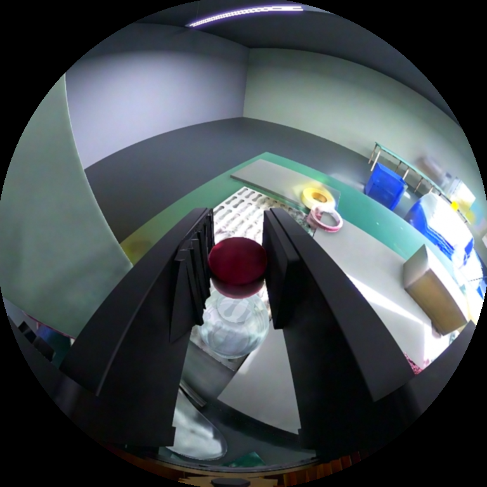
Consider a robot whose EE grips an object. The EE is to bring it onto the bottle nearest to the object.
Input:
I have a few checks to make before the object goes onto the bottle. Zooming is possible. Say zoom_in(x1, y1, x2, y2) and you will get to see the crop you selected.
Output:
zoom_in(190, 240, 290, 340)
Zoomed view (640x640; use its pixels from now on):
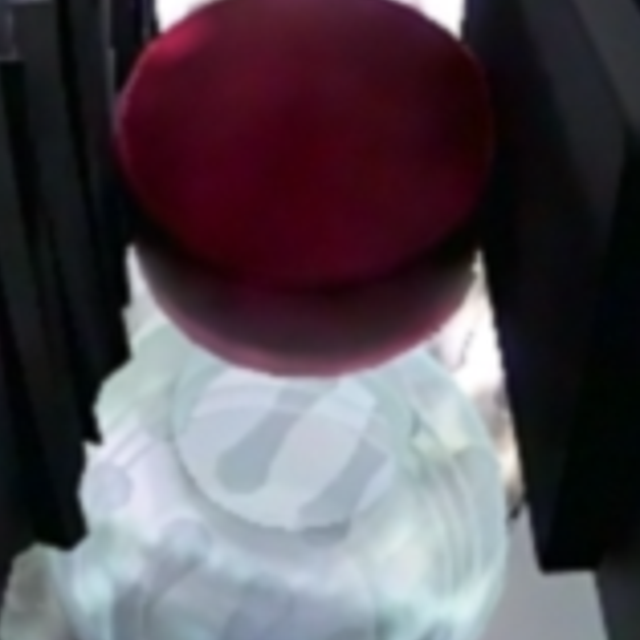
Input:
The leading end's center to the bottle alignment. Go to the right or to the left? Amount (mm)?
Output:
right, 0.8 mm
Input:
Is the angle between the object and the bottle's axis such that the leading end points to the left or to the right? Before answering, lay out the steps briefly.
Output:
Leading end at (307, 227)
10 mm back along its center line: (306, 149)
If it were straight, that would be at (316, 153)
The difference has a component of 9.8 px to the left
At about 15.16 px/mm, that's 9.8 / 15.16 = 0.6 mm
Its upper end leans asin(0.6 / 10) = 3° that way, so its leading end points to the right
Final answer: right
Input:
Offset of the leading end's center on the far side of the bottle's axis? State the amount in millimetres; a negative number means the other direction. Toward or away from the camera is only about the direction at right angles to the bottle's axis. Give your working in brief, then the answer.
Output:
Leading end at (307, 227), bottle at (292, 415)
Gap along the axis ≈ 25.8 mm
Pushed straight on, it lands at (290, 360)
Its miss has a component of 53.7 px further from the camera
Scale that way ≈ 9.85 px/mm
Offset = 53.7 / 9.85 = 5.5 mm
Final answer: 5.5
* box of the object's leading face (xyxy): [135, 94, 478, 384]
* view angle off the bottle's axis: 20 deg
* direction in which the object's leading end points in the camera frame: [-0.02, 0.67, 0.74]
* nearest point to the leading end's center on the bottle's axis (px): (309, 294)
